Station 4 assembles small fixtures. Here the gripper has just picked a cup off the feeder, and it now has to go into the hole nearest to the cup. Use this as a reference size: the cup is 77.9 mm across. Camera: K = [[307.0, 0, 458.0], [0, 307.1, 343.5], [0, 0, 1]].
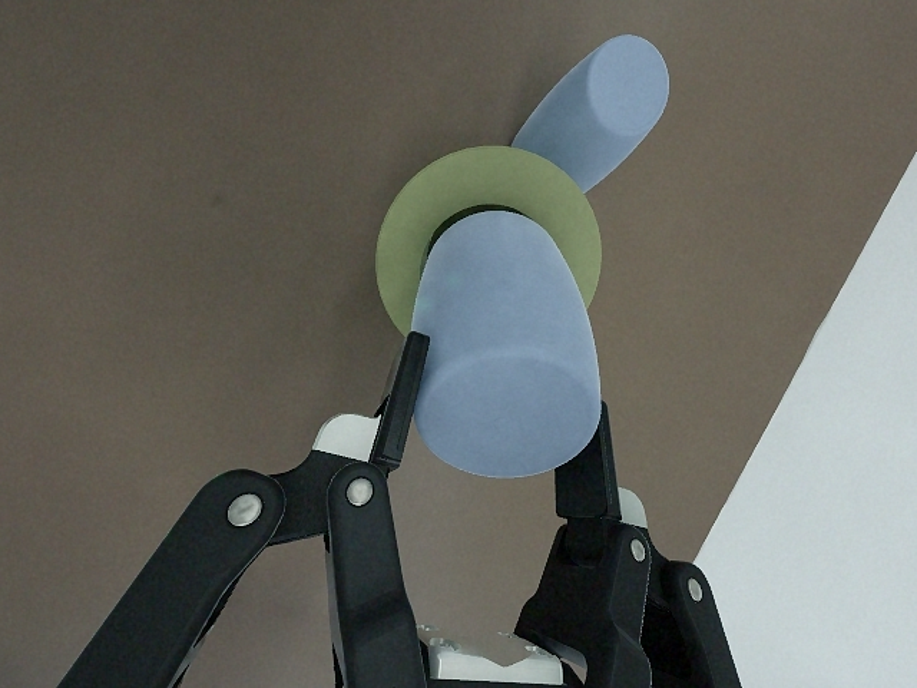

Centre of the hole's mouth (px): (486, 277)
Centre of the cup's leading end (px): (492, 283)
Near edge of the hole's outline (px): (470, 206)
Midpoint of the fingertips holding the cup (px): (502, 365)
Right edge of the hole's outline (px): (554, 260)
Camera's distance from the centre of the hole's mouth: 18.5 cm
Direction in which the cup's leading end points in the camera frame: [0.06, -0.55, 0.84]

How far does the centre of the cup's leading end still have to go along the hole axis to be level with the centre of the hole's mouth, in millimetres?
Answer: Can't tell exactly at this size: about 0 to 15 mm. A closer look would settle it.
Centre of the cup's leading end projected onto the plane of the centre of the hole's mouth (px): (491, 280)

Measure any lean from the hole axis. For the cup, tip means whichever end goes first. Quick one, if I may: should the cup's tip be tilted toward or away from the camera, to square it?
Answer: Away

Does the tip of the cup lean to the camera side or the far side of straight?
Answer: It leans to the camera side, by 4.8°.

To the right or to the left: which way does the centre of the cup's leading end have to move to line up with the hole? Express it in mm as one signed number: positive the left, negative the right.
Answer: 2.4

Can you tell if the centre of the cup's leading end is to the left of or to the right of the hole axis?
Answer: Right

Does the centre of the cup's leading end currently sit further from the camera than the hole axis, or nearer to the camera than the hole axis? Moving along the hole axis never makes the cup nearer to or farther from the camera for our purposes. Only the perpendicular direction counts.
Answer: Further

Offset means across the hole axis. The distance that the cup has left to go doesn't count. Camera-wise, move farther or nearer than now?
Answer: Nearer
